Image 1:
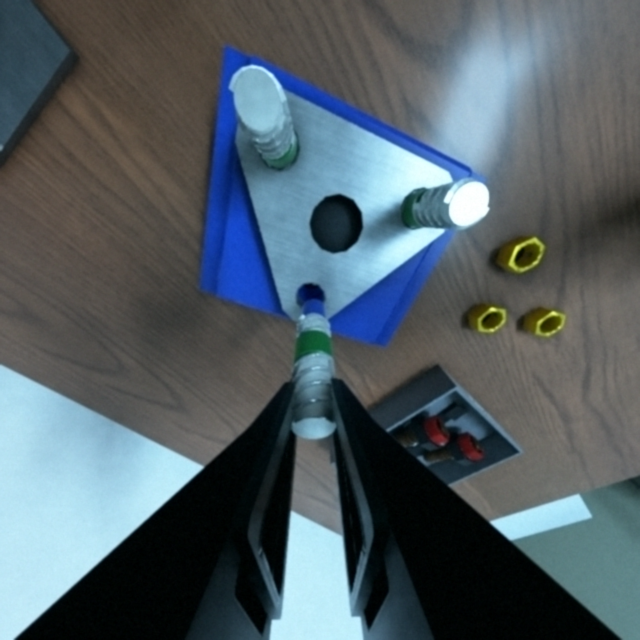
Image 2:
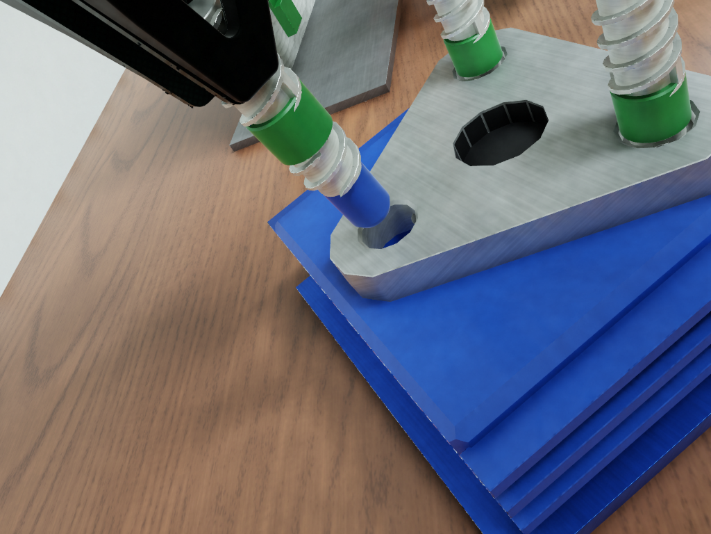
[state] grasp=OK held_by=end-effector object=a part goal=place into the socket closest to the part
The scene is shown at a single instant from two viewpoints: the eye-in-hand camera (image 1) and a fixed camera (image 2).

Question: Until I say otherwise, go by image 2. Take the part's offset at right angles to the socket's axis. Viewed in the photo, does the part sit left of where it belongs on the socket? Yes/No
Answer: Yes

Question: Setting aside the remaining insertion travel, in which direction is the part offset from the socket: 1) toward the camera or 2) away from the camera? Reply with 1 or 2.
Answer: 1

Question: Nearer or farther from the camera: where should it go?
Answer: farther

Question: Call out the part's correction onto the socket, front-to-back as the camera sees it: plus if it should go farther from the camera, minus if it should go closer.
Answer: +4 mm

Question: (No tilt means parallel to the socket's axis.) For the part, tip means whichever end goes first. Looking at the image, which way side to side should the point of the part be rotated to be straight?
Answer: Left

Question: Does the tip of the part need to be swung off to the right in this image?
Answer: No.

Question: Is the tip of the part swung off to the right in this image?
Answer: Yes.

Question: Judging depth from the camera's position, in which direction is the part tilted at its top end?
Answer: Toward the camera's position

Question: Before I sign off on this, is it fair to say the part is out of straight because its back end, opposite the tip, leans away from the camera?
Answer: No

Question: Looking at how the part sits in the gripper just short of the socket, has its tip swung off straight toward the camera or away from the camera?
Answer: Its tip has swung 5° away from the camera.
